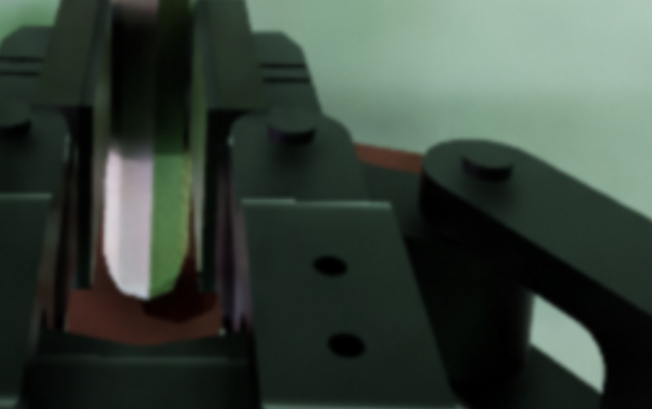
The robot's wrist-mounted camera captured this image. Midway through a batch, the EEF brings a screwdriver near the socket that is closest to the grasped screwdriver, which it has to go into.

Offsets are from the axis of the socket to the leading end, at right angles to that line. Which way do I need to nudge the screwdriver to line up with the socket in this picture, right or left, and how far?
Right, 4 mm
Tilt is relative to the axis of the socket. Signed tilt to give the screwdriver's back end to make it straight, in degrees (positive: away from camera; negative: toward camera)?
-2°
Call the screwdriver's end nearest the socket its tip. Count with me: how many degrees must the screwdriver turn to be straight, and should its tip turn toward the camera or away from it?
2 degrees, away from the camera.
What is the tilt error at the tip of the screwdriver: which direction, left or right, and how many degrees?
Left, 2°
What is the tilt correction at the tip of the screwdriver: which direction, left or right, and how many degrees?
Right, 2°
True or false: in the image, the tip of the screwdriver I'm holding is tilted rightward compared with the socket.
False
